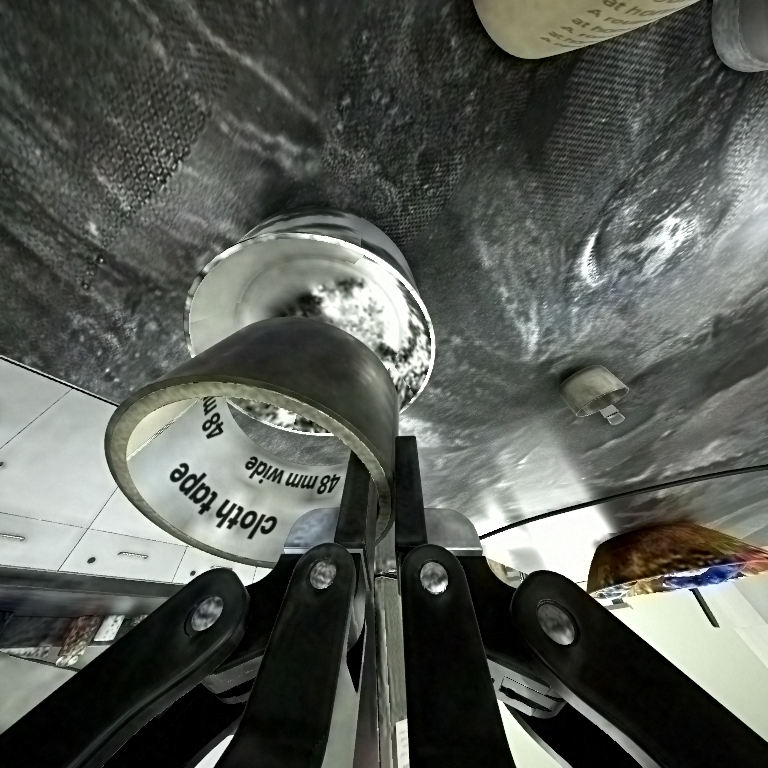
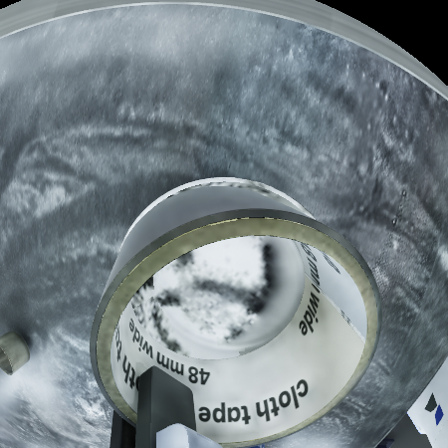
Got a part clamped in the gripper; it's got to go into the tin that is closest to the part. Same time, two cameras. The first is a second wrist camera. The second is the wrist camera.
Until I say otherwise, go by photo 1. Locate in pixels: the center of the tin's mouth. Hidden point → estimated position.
x=318, y=365
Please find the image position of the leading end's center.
x=306, y=408
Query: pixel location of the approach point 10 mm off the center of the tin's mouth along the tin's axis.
x=316, y=378
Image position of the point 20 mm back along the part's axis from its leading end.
x=291, y=436
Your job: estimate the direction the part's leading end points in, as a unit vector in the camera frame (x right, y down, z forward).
[0.05, -0.49, 0.87]
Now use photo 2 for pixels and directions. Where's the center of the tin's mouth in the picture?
x=226, y=298
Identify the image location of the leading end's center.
x=220, y=290
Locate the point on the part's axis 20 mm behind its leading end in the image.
x=229, y=314
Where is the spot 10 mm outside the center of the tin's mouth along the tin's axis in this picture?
x=226, y=306
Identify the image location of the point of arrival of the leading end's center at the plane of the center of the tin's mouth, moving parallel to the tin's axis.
x=222, y=276
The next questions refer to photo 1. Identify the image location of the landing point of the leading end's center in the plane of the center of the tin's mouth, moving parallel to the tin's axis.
x=312, y=381
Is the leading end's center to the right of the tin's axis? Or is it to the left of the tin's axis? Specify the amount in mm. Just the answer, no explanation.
2 mm left
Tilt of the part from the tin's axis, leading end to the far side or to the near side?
far side
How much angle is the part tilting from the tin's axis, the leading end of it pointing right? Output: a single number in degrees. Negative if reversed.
+10
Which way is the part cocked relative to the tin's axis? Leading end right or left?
right
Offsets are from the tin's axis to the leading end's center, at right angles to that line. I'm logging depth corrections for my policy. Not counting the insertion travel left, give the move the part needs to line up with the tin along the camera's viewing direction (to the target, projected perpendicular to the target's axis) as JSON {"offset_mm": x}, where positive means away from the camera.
{"offset_mm": -12}
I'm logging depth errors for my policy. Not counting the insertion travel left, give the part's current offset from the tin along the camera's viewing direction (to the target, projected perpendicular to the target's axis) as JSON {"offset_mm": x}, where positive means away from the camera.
{"offset_mm": 12}
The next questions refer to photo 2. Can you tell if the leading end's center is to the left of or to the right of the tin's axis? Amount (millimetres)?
3 mm left
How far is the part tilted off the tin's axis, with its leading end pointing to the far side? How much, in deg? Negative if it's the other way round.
-5
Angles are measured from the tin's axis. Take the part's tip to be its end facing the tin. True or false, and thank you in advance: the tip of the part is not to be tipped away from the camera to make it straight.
False
